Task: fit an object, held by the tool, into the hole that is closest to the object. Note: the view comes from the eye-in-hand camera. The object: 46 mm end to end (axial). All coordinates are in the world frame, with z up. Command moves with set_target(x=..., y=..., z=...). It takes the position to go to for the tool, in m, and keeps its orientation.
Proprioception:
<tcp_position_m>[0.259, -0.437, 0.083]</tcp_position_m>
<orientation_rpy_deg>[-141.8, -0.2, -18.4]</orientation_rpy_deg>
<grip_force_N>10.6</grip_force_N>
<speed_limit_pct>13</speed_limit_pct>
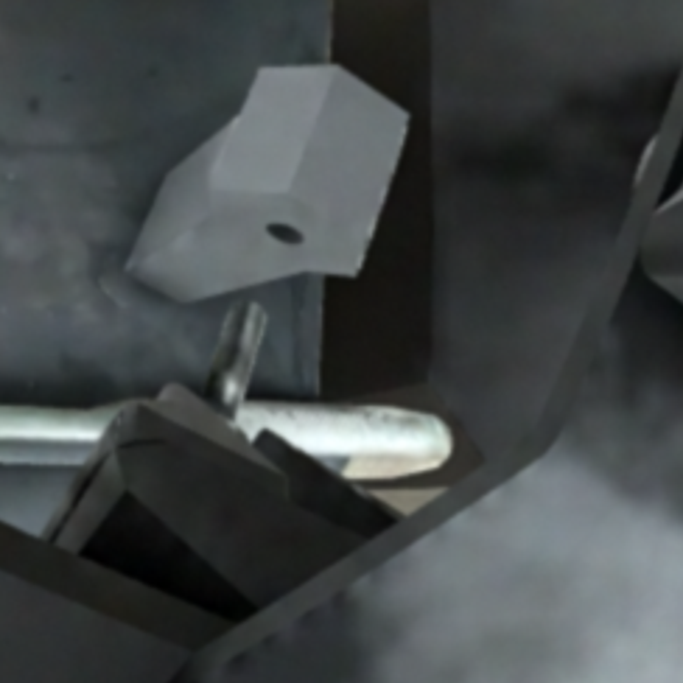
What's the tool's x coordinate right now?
0.259
